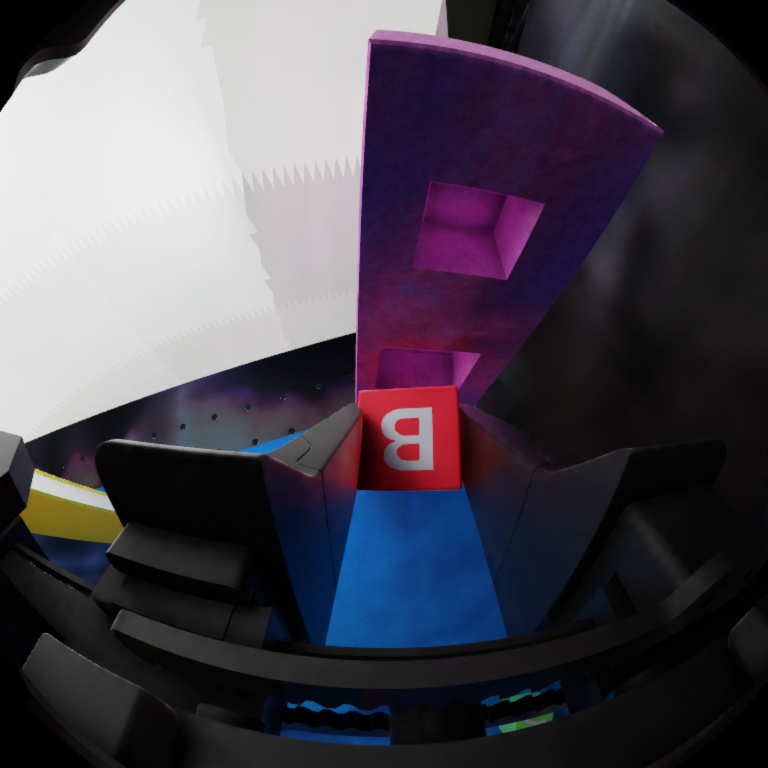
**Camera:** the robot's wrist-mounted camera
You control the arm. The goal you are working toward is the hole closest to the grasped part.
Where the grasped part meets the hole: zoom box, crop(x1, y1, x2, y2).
crop(340, 310, 570, 540)
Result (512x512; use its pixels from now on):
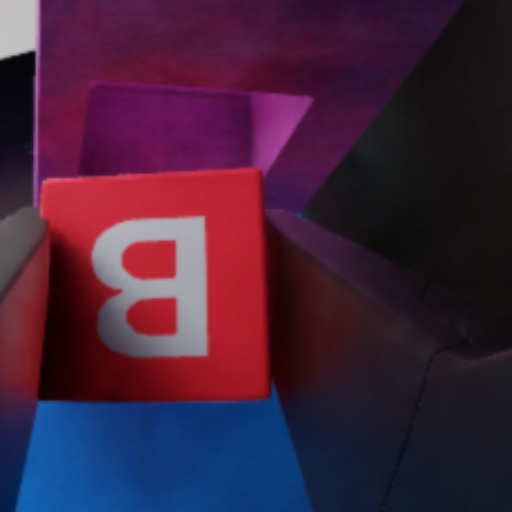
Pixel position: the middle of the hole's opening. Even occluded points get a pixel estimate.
(185, 141)
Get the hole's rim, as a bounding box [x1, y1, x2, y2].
[77, 79, 315, 188]
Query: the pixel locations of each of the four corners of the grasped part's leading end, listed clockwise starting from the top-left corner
(40, 177), (263, 165), (262, 221), (88, 229)
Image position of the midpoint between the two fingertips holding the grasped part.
(141, 243)
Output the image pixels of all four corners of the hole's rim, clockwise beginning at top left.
(90, 79), (315, 97), (256, 188), (77, 178)
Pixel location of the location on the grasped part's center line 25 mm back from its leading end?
(164, 369)
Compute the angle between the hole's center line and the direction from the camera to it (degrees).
62 degrees
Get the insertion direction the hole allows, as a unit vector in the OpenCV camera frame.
[0.03, -0.90, 0.44]
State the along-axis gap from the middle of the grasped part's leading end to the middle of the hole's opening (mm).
9.4 mm
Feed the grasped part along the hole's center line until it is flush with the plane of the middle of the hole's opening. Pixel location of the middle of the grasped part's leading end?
(162, 146)
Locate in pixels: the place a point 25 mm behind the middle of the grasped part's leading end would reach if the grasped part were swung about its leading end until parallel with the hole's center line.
(163, 366)
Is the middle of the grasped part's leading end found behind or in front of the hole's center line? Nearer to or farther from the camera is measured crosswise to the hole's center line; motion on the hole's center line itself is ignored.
behind
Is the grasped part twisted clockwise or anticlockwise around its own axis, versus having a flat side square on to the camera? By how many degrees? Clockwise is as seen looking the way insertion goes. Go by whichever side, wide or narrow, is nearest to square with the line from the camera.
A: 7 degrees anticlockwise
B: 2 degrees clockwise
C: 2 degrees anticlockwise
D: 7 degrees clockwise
A
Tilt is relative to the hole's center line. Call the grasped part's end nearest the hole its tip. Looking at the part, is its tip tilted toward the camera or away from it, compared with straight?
toward
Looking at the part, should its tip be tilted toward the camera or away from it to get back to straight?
away
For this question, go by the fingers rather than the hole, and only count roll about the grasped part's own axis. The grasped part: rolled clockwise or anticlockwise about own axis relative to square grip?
anticlockwise
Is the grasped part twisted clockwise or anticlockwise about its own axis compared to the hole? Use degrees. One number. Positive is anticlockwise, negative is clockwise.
+16
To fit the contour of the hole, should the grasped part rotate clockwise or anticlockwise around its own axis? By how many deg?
clockwise, 16 degrees
